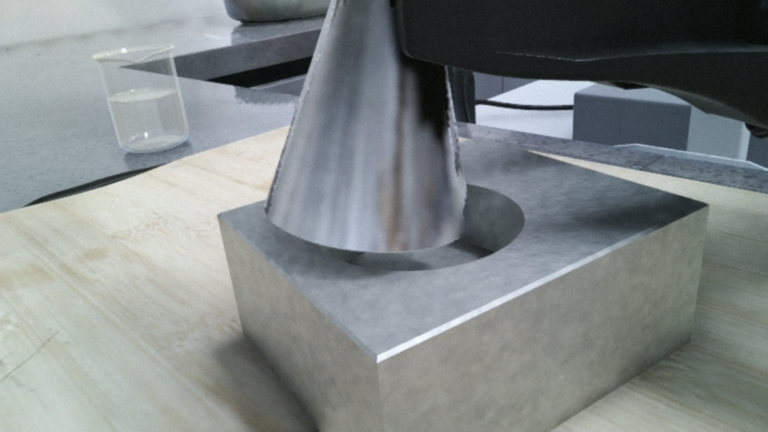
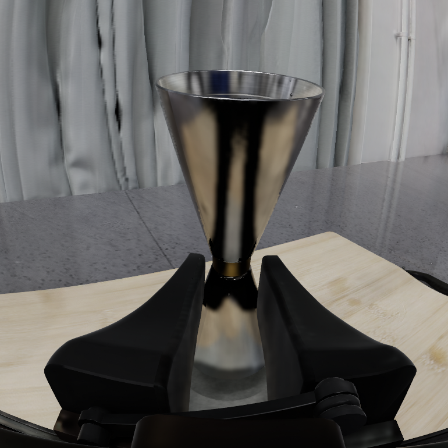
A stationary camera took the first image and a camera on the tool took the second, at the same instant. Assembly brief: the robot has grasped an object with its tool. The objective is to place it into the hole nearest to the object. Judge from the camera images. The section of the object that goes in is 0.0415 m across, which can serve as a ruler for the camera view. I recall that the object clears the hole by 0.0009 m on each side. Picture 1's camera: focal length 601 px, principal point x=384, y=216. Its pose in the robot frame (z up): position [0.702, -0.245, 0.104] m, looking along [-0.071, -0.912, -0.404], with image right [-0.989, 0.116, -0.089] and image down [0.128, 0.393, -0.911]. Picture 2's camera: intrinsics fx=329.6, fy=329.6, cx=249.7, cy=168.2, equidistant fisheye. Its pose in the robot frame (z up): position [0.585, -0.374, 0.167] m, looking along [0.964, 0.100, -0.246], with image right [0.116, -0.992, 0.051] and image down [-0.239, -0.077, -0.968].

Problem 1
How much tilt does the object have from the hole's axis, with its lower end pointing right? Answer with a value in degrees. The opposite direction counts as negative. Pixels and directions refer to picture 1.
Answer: -10

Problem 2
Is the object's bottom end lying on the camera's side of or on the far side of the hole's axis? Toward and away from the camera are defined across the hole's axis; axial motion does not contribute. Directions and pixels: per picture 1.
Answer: Camera's side

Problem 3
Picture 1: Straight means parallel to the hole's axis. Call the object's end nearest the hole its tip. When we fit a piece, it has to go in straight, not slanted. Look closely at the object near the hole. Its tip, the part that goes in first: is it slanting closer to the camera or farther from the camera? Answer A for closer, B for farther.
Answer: A

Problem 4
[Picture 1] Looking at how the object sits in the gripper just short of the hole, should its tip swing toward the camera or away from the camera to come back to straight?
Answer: Its tip should swing 3° away from the camera.
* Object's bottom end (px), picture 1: x=368, y=210
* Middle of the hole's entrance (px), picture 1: x=417, y=219
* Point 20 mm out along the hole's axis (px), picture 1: x=410, y=125
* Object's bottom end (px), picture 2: x=228, y=341
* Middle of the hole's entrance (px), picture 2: x=227, y=362
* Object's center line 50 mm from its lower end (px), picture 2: x=231, y=261
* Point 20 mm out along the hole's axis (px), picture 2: x=227, y=330
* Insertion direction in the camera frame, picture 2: [-0.05, 0.97, 0.25]
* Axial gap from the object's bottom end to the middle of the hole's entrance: 3.9 mm
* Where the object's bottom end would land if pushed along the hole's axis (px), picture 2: x=228, y=347
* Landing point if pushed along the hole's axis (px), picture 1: x=370, y=227
